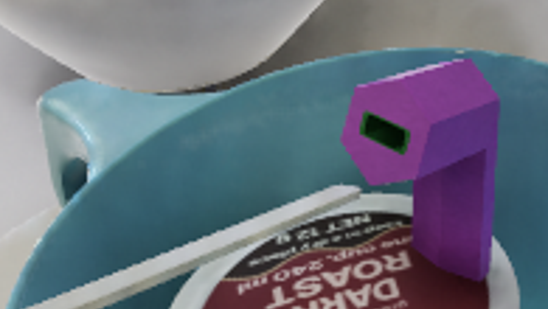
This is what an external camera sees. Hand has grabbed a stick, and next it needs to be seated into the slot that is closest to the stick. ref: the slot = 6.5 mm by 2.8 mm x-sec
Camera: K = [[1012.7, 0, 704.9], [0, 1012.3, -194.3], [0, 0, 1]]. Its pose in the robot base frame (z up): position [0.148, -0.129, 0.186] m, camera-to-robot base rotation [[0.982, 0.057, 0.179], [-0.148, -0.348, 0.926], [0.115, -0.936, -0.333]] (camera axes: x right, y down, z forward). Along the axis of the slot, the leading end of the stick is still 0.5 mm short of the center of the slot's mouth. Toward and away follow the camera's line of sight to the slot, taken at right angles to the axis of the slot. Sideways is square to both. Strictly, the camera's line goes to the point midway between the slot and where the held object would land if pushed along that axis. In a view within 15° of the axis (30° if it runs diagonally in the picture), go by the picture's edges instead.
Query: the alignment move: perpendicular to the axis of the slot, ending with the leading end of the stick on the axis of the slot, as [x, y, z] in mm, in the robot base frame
[3.9, 1.0, 8.5]
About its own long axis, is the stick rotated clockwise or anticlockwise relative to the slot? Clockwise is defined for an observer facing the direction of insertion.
anticlockwise
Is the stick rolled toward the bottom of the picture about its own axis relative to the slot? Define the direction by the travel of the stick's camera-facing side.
no
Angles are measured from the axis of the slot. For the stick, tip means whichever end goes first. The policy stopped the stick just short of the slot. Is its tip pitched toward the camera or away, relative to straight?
Its tip is pitched toward the camera.
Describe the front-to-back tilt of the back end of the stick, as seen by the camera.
Leaning away from the camera
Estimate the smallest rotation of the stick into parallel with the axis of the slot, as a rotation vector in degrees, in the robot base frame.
[-1, 2, 4]
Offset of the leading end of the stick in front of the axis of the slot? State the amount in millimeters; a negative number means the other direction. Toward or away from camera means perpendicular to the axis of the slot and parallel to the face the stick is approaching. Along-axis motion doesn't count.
-7.7
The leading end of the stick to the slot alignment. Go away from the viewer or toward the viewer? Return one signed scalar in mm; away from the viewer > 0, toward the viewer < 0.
-7.7
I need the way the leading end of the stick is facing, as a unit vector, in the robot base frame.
[0.58, 0.76, -0.29]
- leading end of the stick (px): x=350, y=190
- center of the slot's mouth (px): x=384, y=132
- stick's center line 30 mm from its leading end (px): x=141, y=275
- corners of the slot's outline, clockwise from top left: x=368, y=113, x=406, y=131, x=401, y=152, x=362, y=133
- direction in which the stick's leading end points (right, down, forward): [0.43, 0.04, 0.90]
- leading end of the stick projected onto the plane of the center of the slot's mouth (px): x=352, y=189
